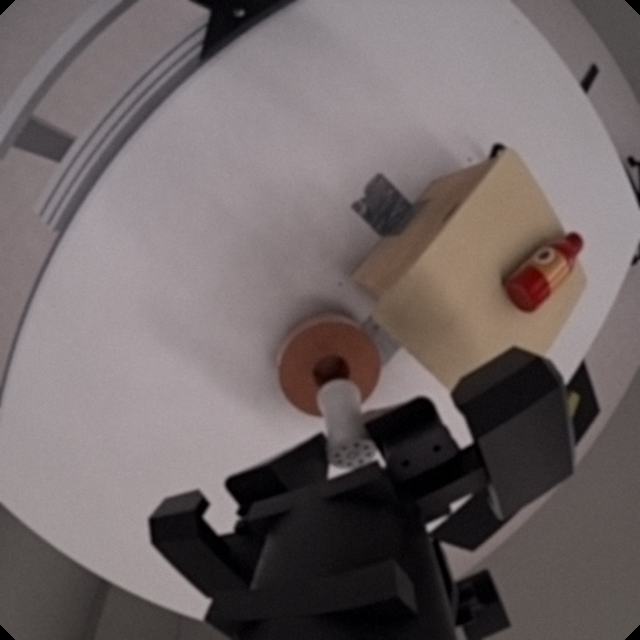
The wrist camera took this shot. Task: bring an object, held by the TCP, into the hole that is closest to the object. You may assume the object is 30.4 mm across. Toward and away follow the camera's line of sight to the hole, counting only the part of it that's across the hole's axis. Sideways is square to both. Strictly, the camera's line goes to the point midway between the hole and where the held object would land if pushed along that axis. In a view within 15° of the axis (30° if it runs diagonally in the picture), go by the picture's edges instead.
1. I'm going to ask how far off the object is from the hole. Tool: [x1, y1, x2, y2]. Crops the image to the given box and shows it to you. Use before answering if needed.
[240, 310, 410, 480]
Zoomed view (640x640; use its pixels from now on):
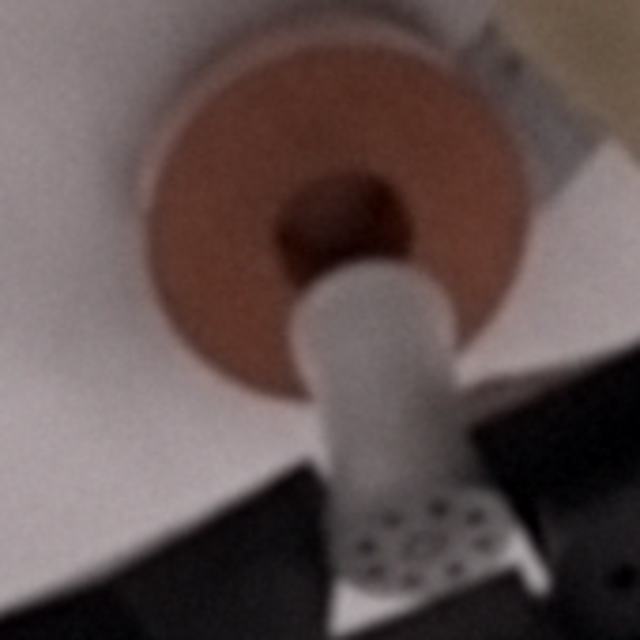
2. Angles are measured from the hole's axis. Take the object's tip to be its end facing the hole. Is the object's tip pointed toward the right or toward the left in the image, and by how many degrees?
Toward the right, 8°
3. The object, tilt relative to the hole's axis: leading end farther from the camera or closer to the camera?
closer
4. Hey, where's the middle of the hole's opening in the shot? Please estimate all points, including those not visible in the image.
(344, 237)
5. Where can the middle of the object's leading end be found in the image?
(370, 321)
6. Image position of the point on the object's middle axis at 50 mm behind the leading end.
(418, 521)
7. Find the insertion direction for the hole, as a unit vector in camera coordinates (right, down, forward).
[-0.15, -0.22, 0.96]
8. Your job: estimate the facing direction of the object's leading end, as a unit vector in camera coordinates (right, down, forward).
[-0.11, -0.45, 0.89]
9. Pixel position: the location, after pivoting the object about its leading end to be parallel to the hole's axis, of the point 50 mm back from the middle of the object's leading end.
(437, 465)
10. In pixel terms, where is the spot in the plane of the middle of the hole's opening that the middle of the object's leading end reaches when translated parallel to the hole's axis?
(336, 248)
